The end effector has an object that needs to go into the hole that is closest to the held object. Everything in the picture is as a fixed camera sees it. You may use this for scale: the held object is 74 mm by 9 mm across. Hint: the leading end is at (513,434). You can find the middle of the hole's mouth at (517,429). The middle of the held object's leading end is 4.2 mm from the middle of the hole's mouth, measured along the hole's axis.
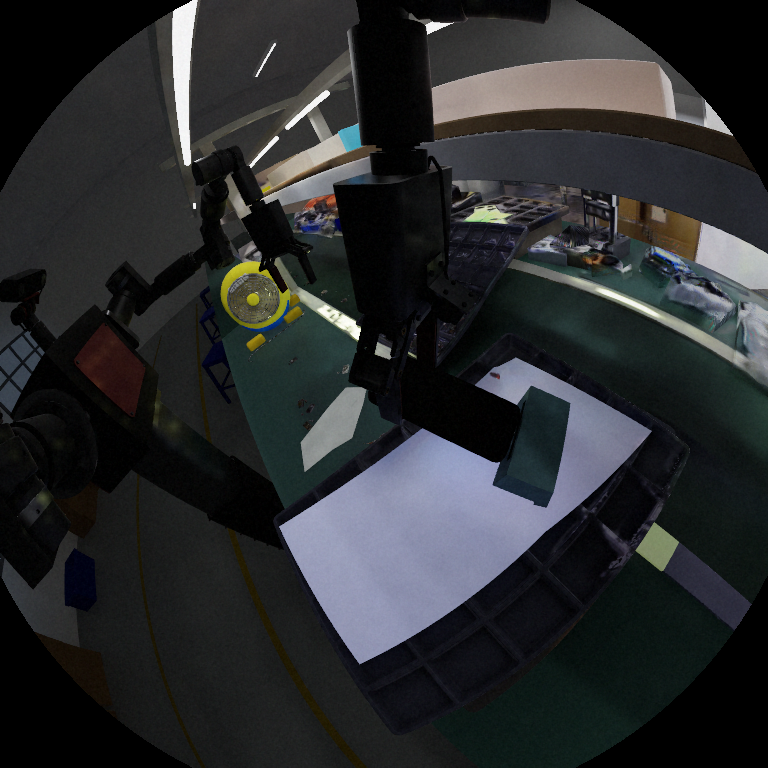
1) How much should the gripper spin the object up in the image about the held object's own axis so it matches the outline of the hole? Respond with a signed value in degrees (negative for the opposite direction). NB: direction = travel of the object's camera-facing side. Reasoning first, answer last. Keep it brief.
Across its leading end, its midline runs from (504,460) to (520,412)
Matched to the hole, that would run from (502,461) to (521,410)
So it's rolled about 7° up in the image
Final answer: -7
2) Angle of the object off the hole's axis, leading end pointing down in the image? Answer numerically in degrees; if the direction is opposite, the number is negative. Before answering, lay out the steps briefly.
Leading end at (513,434)
50 mm back along its center line: (470,414)
If it were straight, that would be at (469,416)
The difference has a component of 1.7 px up in the image
At about 0.97 px/mm, that's 1.7 / 0.97 = 1.8 mm
Its rear end leans asin(1.8 / 50) = 2° that way, so its leading end points down in the image
Final answer: +2
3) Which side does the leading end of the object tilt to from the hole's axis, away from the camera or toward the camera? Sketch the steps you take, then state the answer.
If it were straight, the object would be seen about 77° from end-on
It's seen about 82° from end-on
Its rear end leans 82 - 77 = 5° away from the camera, so its leading end points toward the camera
Final answer: Toward
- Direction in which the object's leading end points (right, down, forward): [0.86, 0.40, -0.32]
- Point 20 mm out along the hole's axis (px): (500,422)
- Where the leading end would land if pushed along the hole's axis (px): (516,436)
